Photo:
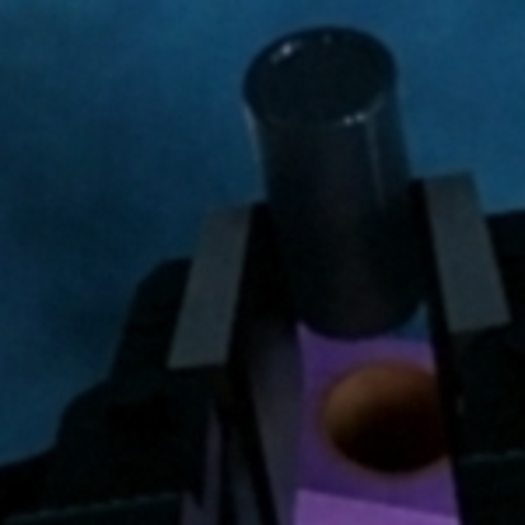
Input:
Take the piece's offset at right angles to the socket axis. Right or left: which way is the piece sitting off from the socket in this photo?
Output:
left

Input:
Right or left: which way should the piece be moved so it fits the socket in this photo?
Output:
right

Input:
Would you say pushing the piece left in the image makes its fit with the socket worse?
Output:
Yes

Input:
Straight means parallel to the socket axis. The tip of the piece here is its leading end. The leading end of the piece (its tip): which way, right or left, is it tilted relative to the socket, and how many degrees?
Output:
Right, 6.3°

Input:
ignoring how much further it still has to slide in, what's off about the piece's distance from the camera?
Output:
it's too far

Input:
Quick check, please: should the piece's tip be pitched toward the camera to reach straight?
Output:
Yes

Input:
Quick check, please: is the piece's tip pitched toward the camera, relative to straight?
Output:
No
